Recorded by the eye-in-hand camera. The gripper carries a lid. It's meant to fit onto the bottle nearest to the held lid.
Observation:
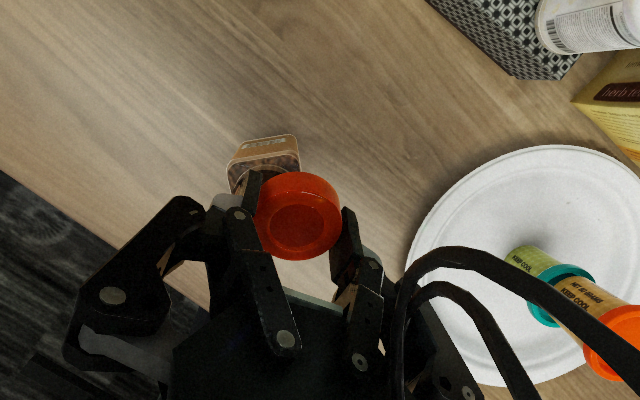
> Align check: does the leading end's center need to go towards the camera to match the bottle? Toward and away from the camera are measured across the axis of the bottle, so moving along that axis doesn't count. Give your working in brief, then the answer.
Leading end at (296, 208), bottle at (266, 204)
Gap along the axis ≈ 9.0 mm
Pushed straight on, it lands at (296, 203)
Its miss has a component of 2.3 px towards the camera
Scale that way ≈ 1.8 px/mm
Offset = 2.3 / 1.8 = 1.3 mm
Final answer: No
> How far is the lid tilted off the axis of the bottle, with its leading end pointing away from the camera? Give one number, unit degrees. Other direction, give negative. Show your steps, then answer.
If it were straight, the lid would be seen about 18° from end-on
It's seen about 36° from end-on
Its rear end leans 36 - 18 = 18° away from the camera, so its leading end points towards the camera
Final answer: -18
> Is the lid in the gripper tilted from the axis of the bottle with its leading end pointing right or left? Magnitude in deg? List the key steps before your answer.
Leading end at (296, 208)
10 mm back along its center line: (296, 220)
If it were straight, that would be at (296, 214)
The difference has a component of 0.3 px right
At about 2.05 px/mm, that's 0.3 / 2.05 = 0.1 mm
Its rear end leans asin(0.1 / 10) = 1° that way, so its leading end points left
Final answer: Left, 1 degree
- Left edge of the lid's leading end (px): (252, 206)
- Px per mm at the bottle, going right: 1.9
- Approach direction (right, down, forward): [-0.08, -0.29, 0.95]
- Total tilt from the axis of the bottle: 18 degrees
